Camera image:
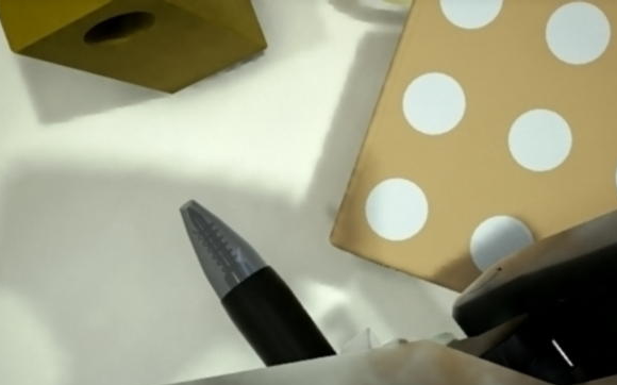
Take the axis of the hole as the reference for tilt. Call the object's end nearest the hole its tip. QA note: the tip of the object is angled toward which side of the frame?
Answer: Left
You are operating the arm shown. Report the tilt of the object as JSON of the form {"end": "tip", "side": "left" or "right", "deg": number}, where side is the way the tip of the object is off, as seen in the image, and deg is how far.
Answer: {"end": "tip", "side": "left", "deg": 16}
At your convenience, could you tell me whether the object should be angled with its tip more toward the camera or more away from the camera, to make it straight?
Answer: Toward
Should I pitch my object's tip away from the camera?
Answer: No.
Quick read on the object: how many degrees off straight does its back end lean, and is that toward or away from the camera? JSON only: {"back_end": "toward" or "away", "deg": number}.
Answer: {"back_end": "toward", "deg": 5}
